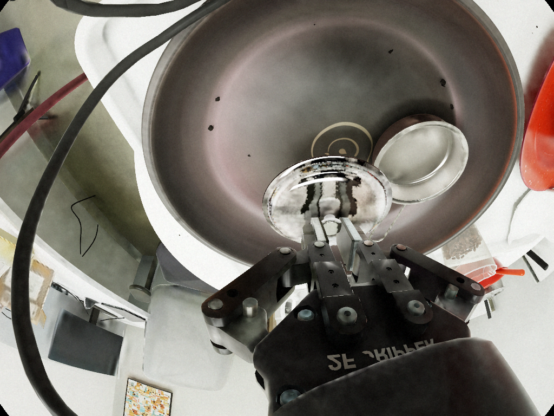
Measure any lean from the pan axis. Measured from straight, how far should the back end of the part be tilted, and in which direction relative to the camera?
2°, away from the camera

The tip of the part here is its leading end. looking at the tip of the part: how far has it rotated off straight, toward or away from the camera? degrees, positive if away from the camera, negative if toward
+2°

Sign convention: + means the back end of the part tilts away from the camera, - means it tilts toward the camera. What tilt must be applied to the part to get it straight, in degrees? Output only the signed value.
+2

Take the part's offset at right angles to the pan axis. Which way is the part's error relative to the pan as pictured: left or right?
Left
